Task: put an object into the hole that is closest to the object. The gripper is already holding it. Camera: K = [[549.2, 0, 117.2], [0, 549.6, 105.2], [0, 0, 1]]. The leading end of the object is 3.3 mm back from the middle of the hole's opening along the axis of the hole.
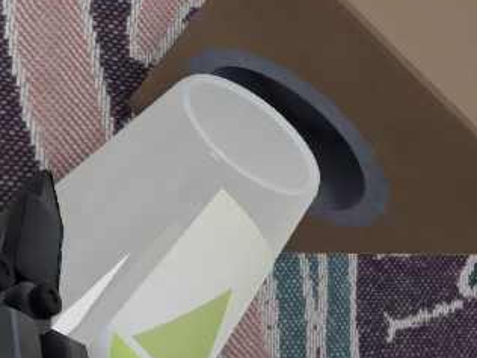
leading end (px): (245, 131)
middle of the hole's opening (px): (275, 140)
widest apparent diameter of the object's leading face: 167 px
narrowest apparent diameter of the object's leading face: 70 px
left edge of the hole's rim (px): (204, 78)
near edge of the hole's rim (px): (312, 105)
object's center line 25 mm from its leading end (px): (198, 186)
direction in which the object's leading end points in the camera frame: [0.66, -0.69, 0.31]
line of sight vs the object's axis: 65 degrees
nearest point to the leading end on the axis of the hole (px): (269, 147)
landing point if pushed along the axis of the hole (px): (251, 124)
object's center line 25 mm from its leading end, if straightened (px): (195, 183)
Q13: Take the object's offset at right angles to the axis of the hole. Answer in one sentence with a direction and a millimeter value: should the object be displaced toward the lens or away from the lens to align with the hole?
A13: It should be displaced 2.3 mm toward the lens.
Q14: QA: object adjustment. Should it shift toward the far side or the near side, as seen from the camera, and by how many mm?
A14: Near side, 2.3 mm
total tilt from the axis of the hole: 3 degrees
